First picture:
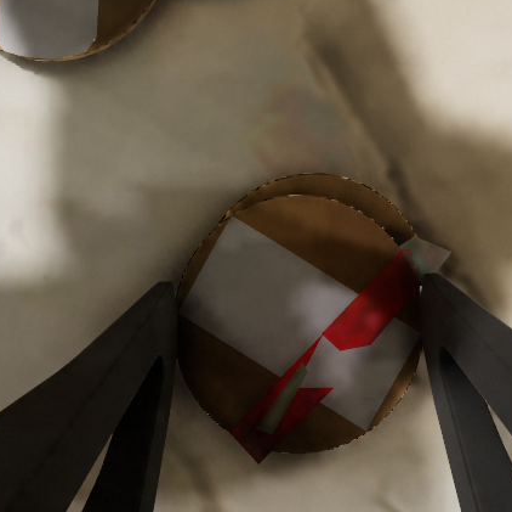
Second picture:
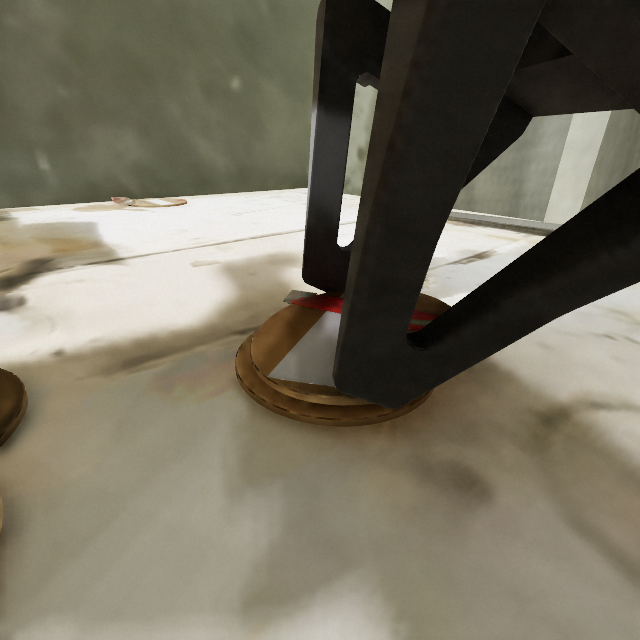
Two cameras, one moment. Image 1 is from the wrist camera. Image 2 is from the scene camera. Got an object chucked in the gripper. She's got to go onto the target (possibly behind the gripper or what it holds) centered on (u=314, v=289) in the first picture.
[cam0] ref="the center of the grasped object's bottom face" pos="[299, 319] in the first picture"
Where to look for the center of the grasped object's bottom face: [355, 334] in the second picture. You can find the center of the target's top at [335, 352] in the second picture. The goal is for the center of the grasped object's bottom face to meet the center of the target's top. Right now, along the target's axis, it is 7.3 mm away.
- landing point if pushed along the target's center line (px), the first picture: [298, 308]
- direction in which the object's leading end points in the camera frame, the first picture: [-0.03, 0.11, 0.99]
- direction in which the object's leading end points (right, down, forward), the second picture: [0.13, 0.88, 0.45]
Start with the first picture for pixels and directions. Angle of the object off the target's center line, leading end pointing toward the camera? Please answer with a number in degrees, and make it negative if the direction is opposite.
-9
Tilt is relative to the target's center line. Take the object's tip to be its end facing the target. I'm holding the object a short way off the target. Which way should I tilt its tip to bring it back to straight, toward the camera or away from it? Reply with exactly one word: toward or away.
toward
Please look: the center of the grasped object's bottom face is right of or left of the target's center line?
left
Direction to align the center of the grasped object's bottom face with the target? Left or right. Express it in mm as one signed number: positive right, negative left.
5
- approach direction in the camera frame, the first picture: [-0.04, -0.05, 1.00]
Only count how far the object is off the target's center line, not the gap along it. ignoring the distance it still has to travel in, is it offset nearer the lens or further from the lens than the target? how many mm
further from the lens, 4 mm
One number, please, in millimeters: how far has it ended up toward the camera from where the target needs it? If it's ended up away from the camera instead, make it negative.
-4 mm
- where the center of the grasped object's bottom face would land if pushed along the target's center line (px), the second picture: [354, 358]
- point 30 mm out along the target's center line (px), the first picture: [326, 340]
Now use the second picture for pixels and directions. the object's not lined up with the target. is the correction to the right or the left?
to the left
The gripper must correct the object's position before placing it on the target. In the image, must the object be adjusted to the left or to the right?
To the left
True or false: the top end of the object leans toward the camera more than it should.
True
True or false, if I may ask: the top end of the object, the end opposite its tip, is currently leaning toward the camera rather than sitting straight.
True
